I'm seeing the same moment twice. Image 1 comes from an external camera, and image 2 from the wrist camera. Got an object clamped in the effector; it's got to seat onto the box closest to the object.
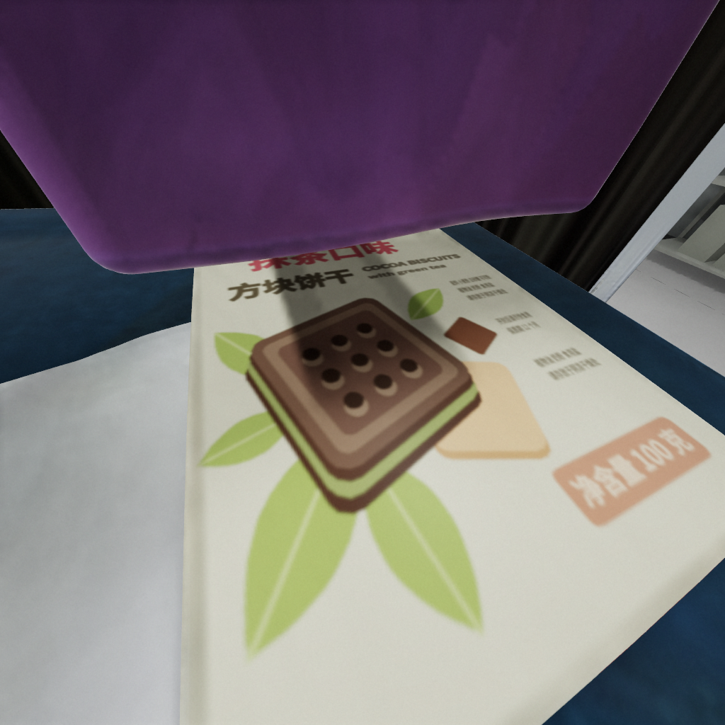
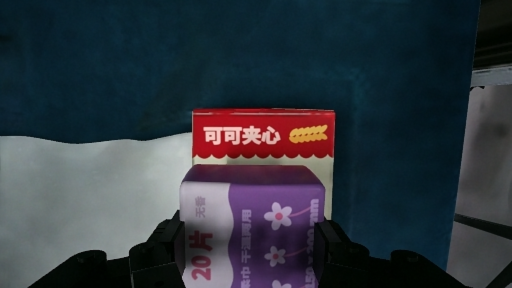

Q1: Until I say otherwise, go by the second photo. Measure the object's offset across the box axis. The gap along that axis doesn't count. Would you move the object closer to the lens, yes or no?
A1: No
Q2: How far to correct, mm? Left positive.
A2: -10.5 mm
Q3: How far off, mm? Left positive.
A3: 10.5 mm
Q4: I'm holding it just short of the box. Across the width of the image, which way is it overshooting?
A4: To the left.
